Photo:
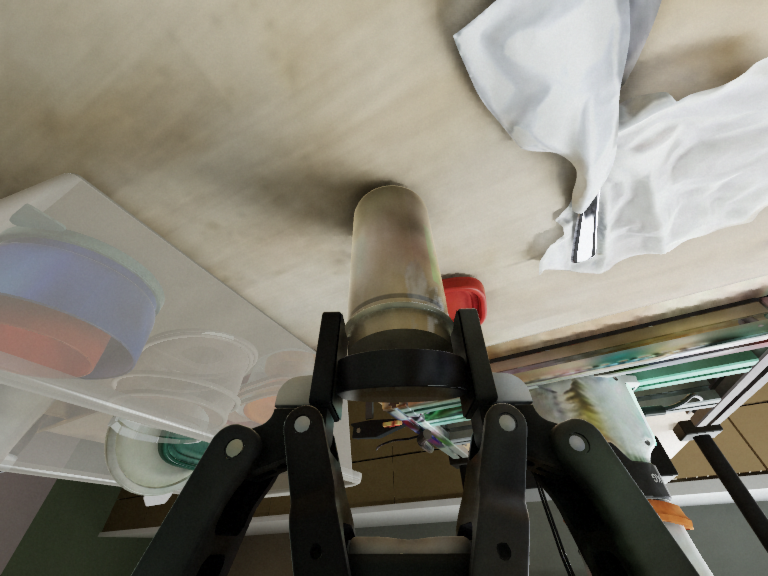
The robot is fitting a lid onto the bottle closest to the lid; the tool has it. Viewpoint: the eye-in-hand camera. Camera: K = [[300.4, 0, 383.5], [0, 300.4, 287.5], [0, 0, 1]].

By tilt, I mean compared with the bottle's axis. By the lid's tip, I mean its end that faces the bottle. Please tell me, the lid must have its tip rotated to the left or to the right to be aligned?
To the left.
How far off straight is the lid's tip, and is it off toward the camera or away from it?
14.9°, toward the camera
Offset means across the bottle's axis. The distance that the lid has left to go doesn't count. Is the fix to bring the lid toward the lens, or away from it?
Away from the lens, 8.1 mm.
